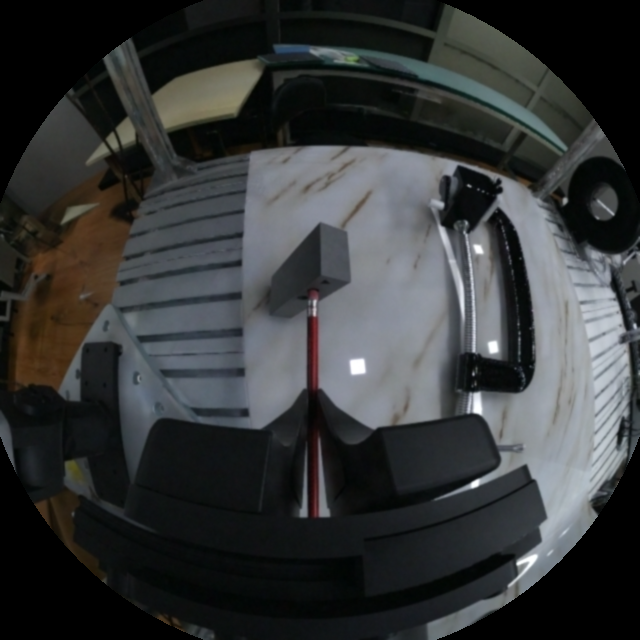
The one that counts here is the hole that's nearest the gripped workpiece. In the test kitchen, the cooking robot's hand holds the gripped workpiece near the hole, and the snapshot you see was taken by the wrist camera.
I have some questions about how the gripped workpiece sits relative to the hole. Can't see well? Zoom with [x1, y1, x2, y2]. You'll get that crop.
[260, 260, 360, 360]
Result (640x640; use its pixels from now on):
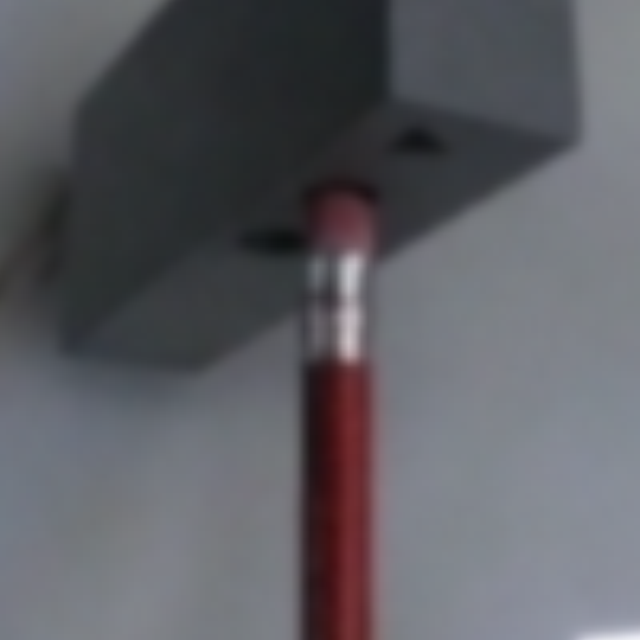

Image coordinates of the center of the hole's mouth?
(339, 196)

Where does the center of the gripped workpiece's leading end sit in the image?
(338, 204)

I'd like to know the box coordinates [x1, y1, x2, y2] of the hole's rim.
[299, 180, 379, 211]

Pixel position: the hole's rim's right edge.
(379, 196)

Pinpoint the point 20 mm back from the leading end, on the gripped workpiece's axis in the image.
(337, 375)

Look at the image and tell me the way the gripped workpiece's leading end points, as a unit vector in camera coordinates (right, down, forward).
[-0.01, -0.94, 0.33]

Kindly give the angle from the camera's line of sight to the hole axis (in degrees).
67

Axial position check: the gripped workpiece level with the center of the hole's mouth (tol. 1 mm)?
yes

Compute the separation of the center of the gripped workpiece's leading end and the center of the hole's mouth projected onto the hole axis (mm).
1

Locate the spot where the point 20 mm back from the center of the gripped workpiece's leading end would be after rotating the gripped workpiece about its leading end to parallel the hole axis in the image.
(339, 379)

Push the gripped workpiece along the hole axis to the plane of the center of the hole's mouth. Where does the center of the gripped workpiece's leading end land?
(338, 196)

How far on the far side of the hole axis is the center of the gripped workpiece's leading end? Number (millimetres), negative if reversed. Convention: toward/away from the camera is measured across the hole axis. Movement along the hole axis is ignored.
0

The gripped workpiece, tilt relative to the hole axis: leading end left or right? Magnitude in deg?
1 degree right

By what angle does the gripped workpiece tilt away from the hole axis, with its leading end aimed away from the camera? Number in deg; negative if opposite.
4

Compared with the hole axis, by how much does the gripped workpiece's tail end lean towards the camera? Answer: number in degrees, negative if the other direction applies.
4
